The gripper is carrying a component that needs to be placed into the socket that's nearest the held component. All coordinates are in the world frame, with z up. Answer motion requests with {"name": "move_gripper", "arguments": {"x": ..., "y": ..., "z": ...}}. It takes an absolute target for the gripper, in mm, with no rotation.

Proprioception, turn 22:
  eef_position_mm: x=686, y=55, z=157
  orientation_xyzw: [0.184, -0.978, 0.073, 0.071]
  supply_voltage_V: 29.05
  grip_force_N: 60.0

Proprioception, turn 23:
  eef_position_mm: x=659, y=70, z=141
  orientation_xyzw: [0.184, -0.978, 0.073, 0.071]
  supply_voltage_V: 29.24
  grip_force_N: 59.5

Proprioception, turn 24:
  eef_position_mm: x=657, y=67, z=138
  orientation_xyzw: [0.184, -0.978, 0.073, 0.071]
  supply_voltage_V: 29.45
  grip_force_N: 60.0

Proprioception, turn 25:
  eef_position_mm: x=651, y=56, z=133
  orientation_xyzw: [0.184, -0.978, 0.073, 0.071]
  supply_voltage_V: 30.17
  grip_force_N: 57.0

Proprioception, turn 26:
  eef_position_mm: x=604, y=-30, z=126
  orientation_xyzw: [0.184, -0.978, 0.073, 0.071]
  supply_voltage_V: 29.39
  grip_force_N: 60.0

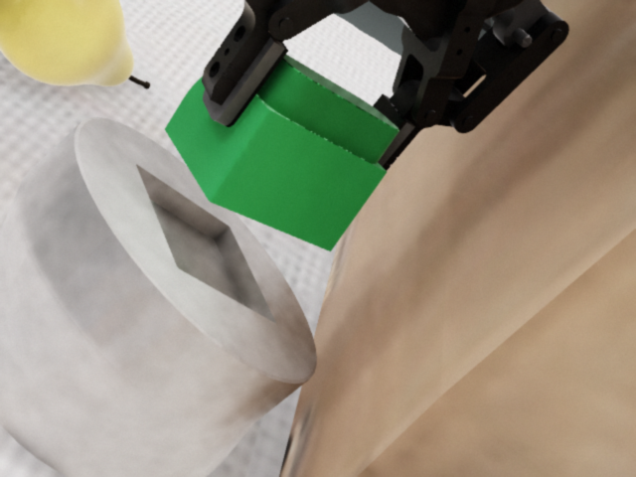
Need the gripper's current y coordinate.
-30
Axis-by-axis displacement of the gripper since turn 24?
x=-53, y=-97, z=-12
